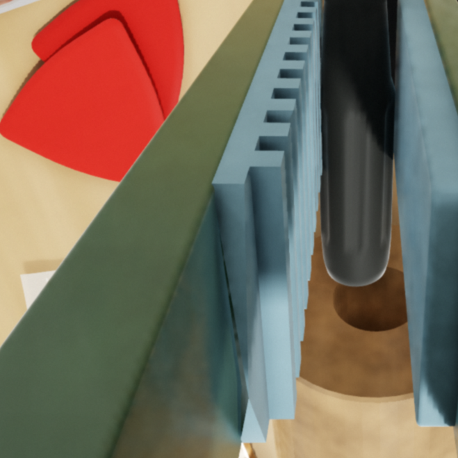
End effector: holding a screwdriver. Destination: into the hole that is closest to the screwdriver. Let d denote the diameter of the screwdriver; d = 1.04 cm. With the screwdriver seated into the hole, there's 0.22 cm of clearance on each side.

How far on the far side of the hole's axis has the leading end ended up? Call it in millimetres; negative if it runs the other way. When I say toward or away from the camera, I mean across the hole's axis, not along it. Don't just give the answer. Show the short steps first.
Leading end at (356, 269), hole at (376, 296)
Gap along the axis ≈ 10.6 mm
Pushed straight in, it lands at (357, 319)
Its miss has a component of 22.5 px toward the camera
Scale that way ≈ 4.6 px/mm
Offset = 22.5 / 4.6 = 4.9 mm
Final answer: -4.9
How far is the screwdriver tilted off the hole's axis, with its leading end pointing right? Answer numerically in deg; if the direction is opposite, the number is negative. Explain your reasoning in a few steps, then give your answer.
Leading end at (356, 269)
30 mm back along its center line: (355, 97)
If it were straight, that would be at (351, 95)
The difference has a component of 4.4 px right
At about 7.59 px/mm, that's 4.4 / 7.59 = 0.6 mm
Its tail end leans asin(0.6 / 30) = 1° that way, so its leading end points left
Final answer: -1
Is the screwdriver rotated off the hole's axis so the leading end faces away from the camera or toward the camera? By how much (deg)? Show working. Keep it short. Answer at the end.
If it were straight, the screwdriver would be seen about 48° from end-on
It's seen about 46° from end-on
Its tail end leans 48 - 46 = 2° toward the camera, so its leading end points away from the camera
Final answer: 2° away
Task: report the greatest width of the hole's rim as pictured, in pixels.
88
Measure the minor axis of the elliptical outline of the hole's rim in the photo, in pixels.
65
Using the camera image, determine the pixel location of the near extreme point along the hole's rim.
(377, 331)
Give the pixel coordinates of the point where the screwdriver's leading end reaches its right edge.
(386, 268)
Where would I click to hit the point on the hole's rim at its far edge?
(375, 265)
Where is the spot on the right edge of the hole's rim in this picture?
(420, 295)
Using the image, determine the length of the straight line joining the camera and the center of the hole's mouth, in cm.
11.0 cm
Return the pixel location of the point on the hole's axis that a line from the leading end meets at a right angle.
(375, 247)
